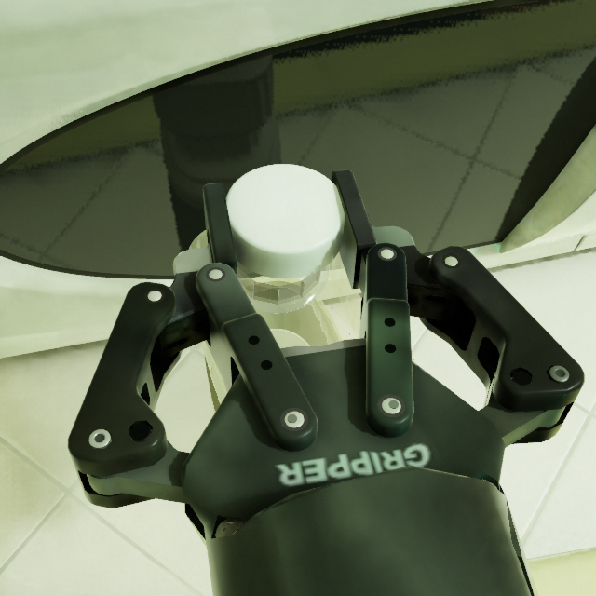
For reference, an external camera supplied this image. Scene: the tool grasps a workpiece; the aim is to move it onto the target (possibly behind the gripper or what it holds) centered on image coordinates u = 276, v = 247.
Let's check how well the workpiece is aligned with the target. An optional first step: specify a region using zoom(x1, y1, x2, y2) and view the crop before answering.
zoom(190, 160, 380, 350)
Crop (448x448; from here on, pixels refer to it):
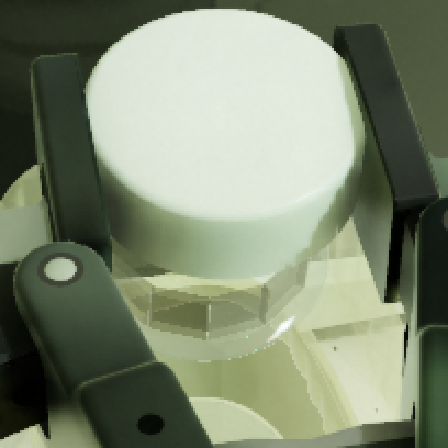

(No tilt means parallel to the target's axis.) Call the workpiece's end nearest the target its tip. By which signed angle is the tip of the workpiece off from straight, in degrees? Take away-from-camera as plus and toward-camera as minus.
-7°

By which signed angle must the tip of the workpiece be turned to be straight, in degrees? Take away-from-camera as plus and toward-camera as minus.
+7°

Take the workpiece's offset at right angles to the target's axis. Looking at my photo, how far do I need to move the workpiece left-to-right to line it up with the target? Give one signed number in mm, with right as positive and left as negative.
-2 mm

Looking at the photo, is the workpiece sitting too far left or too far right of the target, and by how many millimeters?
Too far right, 2 mm

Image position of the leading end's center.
x=221, y=171

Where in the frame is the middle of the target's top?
x=204, y=205

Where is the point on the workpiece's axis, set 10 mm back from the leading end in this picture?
x=224, y=124

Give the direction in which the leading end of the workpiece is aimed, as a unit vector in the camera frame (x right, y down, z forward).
[-0.05, 0.60, 0.80]

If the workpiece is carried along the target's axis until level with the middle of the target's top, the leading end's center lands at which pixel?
x=218, y=203

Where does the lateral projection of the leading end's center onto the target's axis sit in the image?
x=206, y=172

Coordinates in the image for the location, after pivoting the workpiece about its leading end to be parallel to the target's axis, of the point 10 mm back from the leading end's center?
x=224, y=130

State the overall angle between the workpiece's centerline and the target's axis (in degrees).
7°
